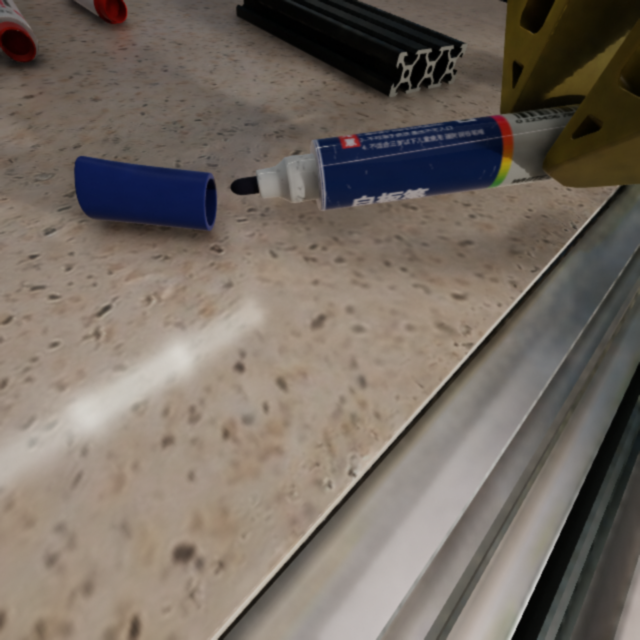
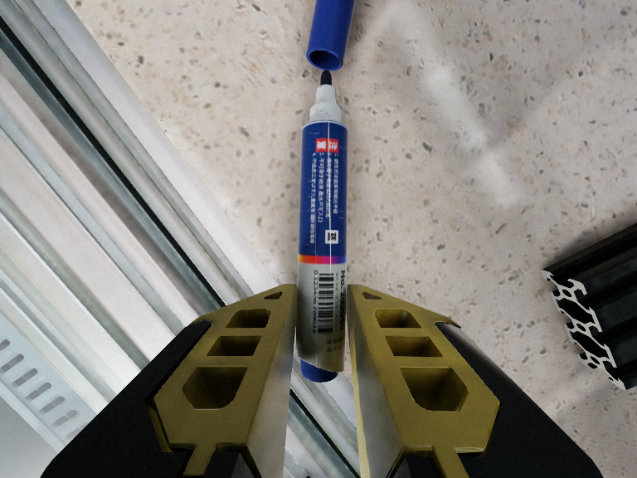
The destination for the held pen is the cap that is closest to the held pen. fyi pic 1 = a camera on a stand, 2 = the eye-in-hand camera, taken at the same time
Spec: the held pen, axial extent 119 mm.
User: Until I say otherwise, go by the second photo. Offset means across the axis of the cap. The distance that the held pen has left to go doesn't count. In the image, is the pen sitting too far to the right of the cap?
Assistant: Yes
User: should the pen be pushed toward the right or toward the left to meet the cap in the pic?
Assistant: toward the left
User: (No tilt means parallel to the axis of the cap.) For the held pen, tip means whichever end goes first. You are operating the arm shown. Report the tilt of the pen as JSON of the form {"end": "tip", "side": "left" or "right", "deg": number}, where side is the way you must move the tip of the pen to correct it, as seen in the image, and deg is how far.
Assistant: {"end": "tip", "side": "right", "deg": 9}
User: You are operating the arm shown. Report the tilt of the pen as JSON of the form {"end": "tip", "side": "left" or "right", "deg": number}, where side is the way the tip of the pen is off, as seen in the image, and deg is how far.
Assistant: {"end": "tip", "side": "left", "deg": 9}
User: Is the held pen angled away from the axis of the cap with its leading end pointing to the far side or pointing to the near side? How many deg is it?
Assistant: 10° to the far side
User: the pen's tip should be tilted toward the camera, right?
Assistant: yes
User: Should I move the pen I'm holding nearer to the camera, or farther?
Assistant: I should move it farther.
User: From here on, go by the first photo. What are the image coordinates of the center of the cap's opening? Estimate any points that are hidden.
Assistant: (211, 202)
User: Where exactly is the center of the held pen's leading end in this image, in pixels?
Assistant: (230, 188)
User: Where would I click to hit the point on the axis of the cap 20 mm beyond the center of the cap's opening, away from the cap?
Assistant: (282, 210)
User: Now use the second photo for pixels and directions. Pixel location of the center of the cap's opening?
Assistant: (324, 60)
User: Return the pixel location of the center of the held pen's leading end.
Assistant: (326, 70)
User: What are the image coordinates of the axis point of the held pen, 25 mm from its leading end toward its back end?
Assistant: (324, 133)
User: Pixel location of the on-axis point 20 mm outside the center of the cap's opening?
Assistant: (314, 112)
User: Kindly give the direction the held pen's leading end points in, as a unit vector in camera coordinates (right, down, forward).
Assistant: [0.02, -1.00, 0.00]
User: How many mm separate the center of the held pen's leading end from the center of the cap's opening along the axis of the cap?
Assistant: 5.3 mm
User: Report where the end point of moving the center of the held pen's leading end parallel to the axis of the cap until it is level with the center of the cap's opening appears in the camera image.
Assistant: (329, 55)
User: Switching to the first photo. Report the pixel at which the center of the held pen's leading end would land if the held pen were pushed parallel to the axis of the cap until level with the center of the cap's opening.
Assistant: (210, 186)
